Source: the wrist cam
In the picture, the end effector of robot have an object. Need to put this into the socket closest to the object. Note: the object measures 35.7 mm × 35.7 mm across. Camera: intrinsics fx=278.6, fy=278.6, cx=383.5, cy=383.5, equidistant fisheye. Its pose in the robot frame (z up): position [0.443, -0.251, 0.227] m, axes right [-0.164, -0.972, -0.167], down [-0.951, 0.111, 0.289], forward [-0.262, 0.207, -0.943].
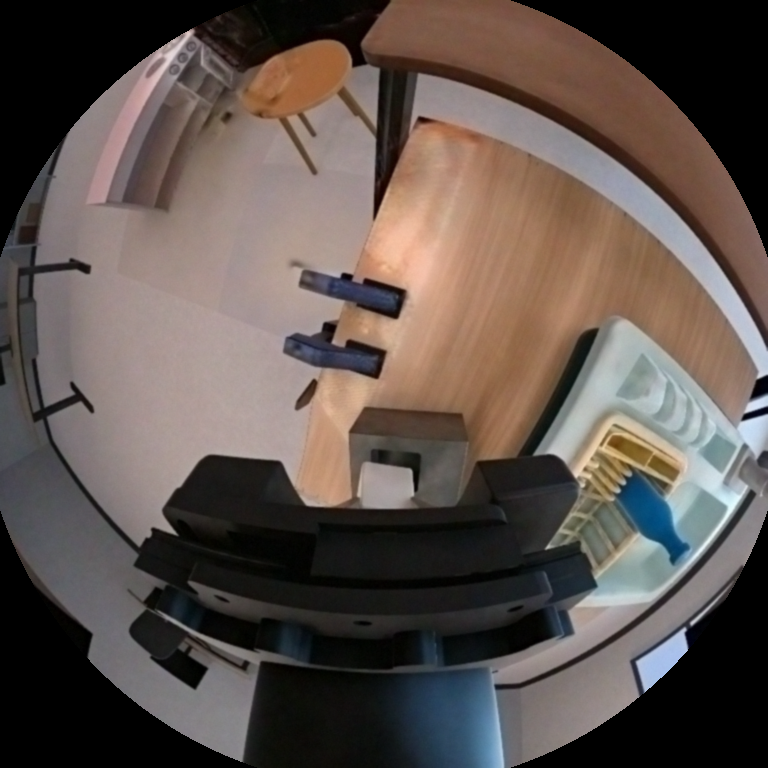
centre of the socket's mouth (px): (394, 471)
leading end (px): (383, 486)
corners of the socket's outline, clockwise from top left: (370, 448), (421, 453), (417, 492), (371, 487)
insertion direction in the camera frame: [0.17, -0.29, 0.94]
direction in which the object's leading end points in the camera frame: [0.00, -0.08, 1.00]
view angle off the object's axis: 26°
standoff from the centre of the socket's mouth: 1.6 cm
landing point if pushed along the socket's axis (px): (387, 474)

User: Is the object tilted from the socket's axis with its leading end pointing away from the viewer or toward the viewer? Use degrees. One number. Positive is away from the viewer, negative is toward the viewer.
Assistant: 14

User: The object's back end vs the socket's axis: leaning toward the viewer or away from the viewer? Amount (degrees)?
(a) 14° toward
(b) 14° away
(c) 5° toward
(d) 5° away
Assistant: a

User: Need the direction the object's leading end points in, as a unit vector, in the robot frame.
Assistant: [-0.19, 0.19, -0.96]

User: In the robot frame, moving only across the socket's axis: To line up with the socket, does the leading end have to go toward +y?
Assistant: no

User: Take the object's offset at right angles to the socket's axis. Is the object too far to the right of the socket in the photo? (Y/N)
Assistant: N

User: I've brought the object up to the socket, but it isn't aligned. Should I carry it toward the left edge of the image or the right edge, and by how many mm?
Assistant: The right edge, 5 mm

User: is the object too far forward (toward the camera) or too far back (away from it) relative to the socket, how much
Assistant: too far back, 4 mm

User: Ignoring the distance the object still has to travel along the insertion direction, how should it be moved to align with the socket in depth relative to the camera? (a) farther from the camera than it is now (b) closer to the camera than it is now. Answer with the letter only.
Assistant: b

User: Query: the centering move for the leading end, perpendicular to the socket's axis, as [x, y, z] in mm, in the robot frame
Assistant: [1.9, -6.3, 0.0]

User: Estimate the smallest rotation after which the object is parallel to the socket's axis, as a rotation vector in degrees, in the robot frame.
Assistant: [-11, -11, 0]

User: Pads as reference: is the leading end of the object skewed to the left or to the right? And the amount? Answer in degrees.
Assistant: left, 1°

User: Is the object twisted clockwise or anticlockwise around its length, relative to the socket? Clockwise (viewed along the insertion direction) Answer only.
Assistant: clockwise

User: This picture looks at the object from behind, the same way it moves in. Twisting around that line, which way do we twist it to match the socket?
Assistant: Counterclockwise.

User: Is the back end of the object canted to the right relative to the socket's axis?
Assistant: yes

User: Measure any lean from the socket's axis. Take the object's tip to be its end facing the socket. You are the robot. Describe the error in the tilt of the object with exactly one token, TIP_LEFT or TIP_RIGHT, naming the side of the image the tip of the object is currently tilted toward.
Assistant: TIP_LEFT

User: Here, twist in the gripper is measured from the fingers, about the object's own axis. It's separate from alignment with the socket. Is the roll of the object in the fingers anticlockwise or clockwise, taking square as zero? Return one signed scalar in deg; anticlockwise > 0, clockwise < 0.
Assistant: -10

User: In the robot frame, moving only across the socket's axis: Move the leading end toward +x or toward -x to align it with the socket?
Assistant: +x
